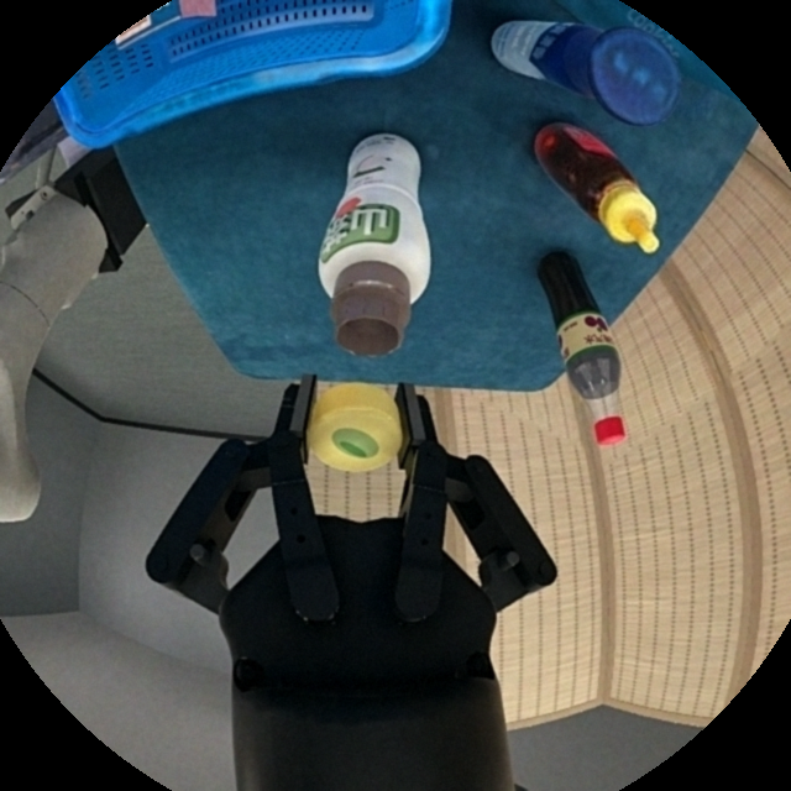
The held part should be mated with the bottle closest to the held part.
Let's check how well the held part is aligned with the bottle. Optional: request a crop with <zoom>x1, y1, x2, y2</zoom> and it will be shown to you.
<zoom>240, 270, 470, 500</zoom>
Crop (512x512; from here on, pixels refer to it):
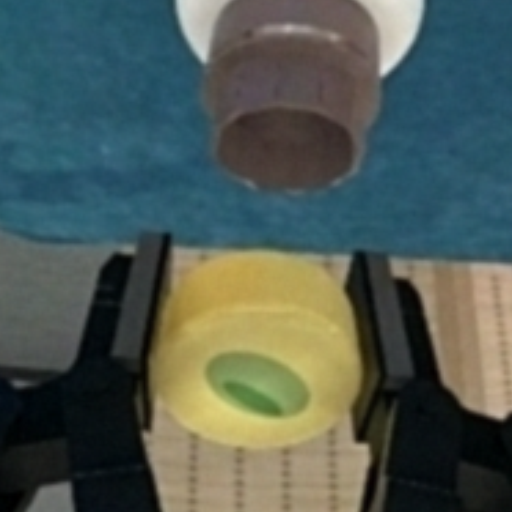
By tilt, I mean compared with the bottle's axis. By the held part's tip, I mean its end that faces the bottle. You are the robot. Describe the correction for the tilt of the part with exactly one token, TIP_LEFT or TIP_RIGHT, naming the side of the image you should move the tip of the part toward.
TIP_RIGHT
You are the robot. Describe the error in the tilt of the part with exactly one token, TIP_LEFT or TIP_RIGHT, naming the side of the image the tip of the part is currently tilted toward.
TIP_LEFT
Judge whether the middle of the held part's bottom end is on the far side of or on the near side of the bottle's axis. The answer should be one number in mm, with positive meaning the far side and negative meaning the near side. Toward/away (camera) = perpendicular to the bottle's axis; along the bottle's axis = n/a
11.5
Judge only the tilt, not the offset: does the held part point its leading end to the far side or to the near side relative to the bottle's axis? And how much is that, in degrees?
far side, 27 degrees
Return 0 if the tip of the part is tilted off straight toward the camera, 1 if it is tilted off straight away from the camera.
1
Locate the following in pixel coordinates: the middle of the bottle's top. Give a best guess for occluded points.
[286, 152]
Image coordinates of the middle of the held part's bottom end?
[258, 324]
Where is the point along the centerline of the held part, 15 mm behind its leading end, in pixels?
[258, 375]
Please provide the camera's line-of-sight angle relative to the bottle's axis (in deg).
54 degrees
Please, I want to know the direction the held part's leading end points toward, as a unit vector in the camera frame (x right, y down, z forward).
[-0.10, -0.61, 0.78]
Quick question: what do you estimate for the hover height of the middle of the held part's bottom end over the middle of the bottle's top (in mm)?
36.5 mm
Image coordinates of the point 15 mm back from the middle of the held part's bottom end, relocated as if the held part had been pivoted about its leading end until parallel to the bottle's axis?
[253, 392]
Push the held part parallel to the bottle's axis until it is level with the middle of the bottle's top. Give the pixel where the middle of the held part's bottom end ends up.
[269, 179]
